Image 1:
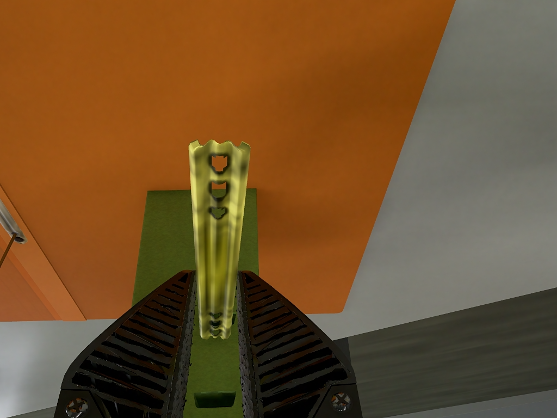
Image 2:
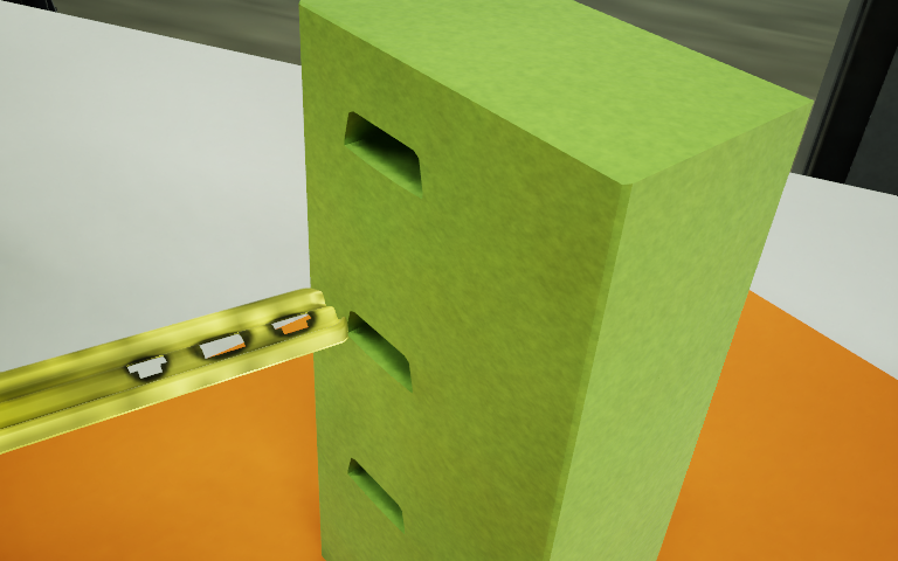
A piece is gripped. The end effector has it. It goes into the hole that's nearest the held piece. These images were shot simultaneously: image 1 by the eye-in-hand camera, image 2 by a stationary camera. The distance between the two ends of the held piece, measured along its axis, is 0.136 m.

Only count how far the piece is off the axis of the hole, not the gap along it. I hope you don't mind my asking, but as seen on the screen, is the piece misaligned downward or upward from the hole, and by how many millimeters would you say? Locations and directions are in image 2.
Upward, 9 mm

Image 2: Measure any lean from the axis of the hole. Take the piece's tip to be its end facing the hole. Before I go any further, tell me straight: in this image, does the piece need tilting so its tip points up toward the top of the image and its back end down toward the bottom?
Yes

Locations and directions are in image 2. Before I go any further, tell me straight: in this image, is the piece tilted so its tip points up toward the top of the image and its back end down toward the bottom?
No

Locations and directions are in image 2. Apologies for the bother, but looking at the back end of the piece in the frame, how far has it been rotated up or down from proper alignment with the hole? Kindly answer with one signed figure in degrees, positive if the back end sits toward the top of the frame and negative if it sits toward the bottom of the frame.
+7°

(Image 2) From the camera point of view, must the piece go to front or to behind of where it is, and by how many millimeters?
To behind, 9 mm

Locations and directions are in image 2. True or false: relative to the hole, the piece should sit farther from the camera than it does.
True
